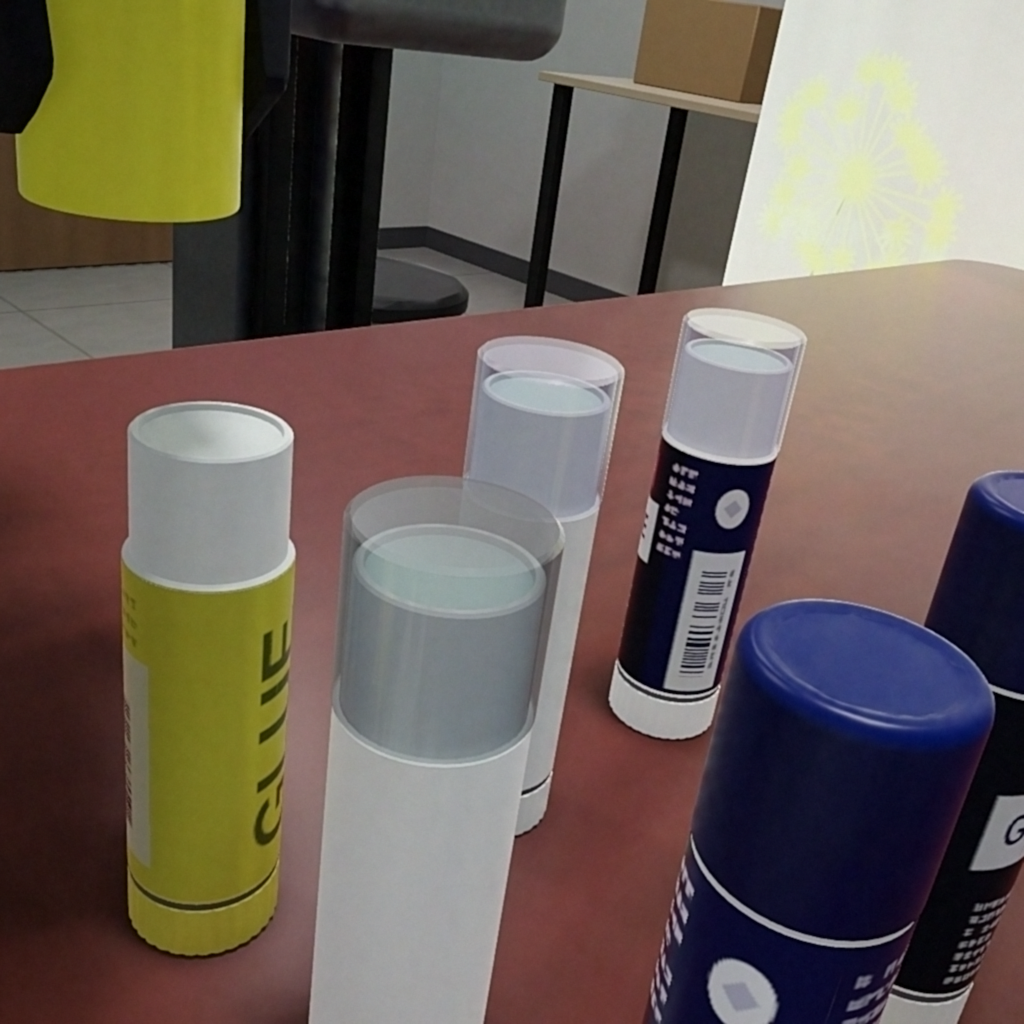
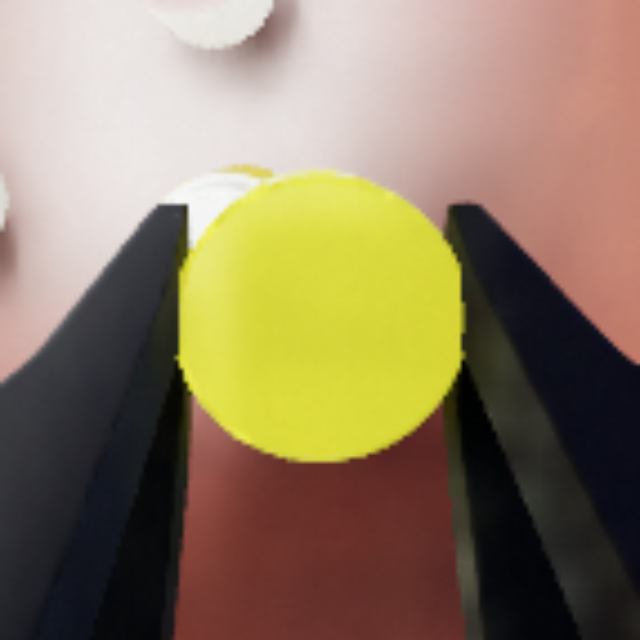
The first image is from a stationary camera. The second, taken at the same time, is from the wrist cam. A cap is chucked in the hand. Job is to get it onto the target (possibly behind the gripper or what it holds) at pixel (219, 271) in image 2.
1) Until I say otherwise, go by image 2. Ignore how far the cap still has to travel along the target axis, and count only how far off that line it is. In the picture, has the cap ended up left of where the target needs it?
No

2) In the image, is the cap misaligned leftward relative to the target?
No

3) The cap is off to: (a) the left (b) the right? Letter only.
b

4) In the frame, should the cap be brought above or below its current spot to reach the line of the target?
Below
